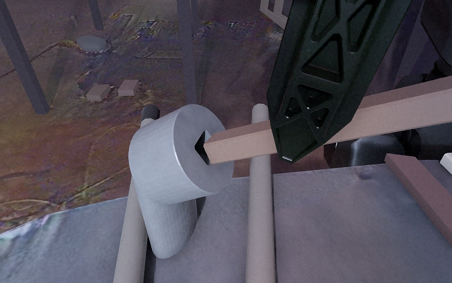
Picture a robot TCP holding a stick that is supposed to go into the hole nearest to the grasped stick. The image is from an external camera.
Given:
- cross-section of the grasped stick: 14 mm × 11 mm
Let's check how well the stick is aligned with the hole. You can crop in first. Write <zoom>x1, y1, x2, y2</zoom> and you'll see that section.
<zoom>140, 70, 270, 200</zoom>
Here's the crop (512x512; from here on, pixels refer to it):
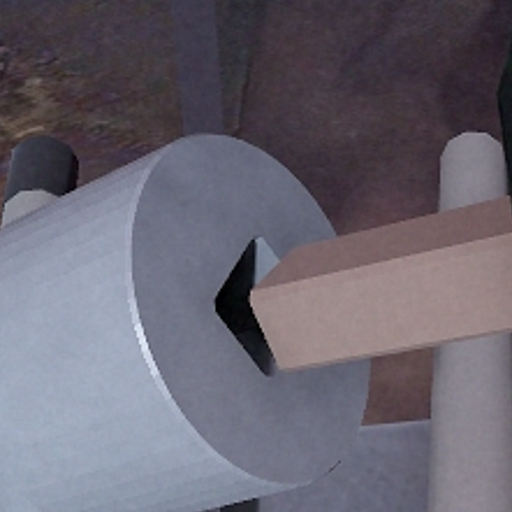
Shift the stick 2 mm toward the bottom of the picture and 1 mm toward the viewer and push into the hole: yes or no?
No. That move goes the wrong way. Tilt the stick's tail end 6 degrees toward the top of the picture and 2 degrees toward the viewer, pivoting on its leading end. Turn it 11 degrees anticlockwise, as seen from its tail end. Move the stick 2 mm toward the top of the picture and 1 mm toward the viewer. Then slide it straight in.
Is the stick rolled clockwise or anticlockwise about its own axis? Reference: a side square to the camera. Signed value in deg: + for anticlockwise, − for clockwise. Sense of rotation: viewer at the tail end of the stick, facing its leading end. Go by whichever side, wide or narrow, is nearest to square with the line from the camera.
22
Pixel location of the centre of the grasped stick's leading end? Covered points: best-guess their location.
[290, 308]
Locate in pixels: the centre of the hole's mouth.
[263, 304]
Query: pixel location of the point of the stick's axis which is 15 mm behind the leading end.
[396, 286]
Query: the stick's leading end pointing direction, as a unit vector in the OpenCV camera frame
[-0.84, 0.18, 0.51]
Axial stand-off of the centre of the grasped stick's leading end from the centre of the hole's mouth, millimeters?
3 mm
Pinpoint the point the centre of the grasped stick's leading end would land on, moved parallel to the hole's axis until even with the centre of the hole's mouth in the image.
[272, 315]
